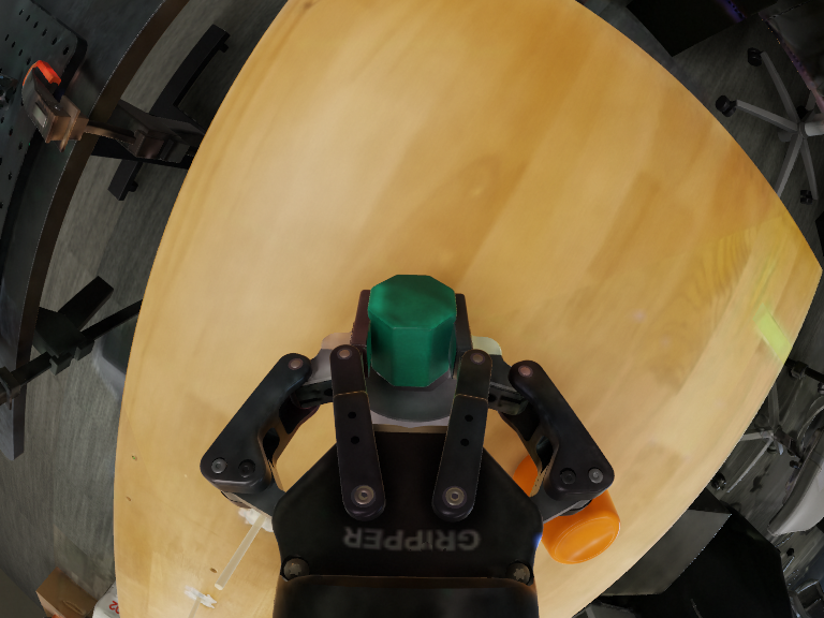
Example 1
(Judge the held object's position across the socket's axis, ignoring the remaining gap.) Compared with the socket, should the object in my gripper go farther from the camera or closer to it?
It should go farther from the camera.
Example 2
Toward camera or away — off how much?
1.4 mm toward the camera.
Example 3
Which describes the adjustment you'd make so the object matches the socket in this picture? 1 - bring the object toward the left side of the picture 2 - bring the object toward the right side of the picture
2
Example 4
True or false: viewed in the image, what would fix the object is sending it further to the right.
True
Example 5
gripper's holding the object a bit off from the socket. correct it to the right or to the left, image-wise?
to the right
